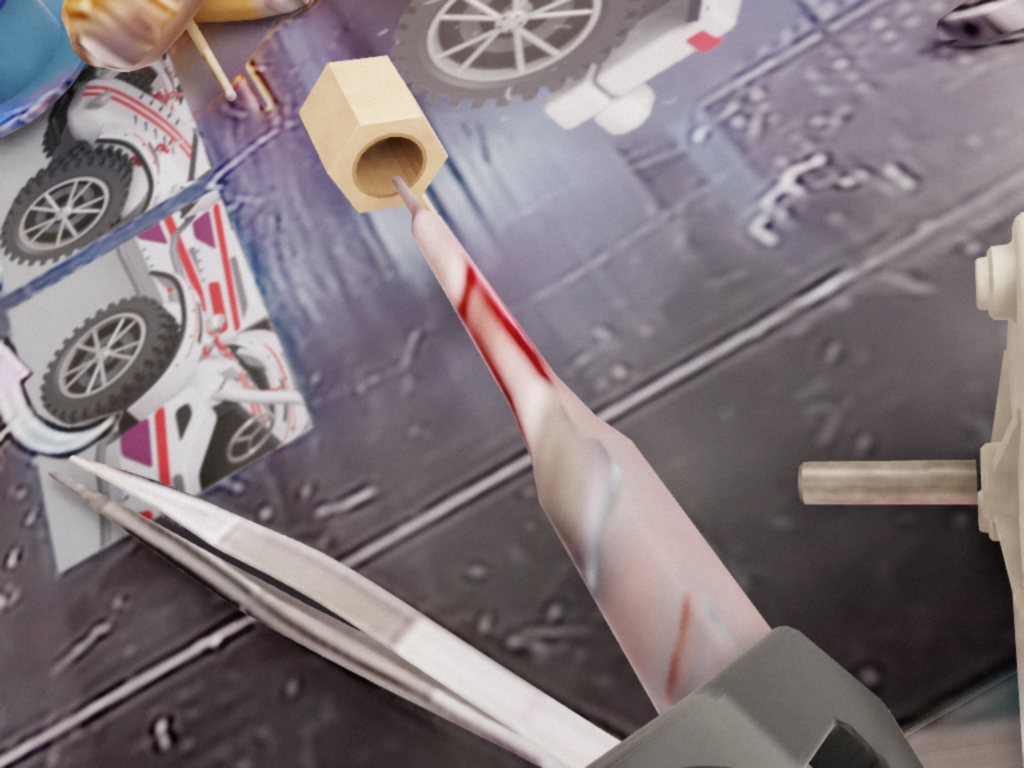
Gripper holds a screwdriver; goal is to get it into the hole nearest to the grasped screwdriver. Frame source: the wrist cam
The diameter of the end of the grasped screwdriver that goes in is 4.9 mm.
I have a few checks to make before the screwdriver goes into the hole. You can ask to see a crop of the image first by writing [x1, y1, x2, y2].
[270, 80, 530, 340]
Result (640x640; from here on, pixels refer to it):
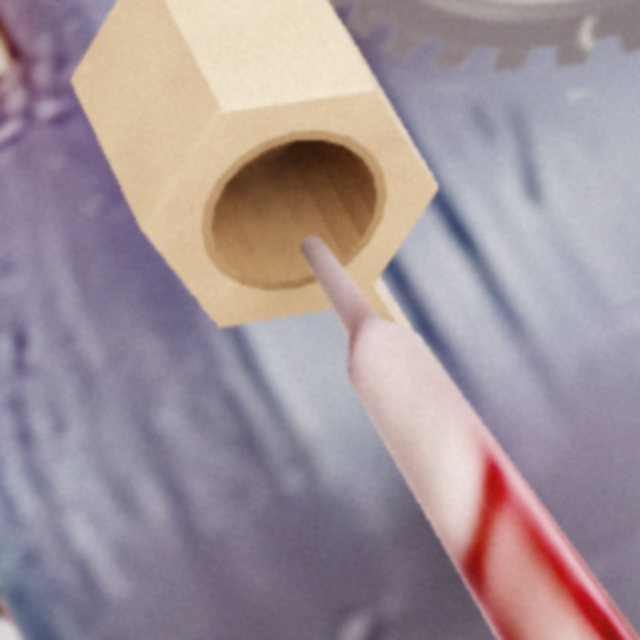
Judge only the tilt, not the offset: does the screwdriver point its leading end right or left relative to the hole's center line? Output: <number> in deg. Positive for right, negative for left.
-3.6
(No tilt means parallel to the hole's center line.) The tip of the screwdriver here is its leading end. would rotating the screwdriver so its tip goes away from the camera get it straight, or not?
yes
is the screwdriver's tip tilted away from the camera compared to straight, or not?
no
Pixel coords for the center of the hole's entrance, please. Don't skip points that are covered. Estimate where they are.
(295,212)
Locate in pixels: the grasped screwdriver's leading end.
(309,242)
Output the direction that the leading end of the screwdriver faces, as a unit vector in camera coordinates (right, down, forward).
[-0.45, -0.71, 0.55]
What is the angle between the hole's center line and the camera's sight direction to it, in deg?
41.3°
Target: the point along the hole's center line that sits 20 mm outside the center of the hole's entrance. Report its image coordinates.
(407,423)
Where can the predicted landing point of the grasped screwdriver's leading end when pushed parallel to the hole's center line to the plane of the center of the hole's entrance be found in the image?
(293,212)
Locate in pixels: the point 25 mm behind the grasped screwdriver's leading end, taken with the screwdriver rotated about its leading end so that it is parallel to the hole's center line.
(455,517)
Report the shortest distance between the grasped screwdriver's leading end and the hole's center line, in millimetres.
0.1 mm
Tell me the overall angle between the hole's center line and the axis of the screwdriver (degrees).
4.9°
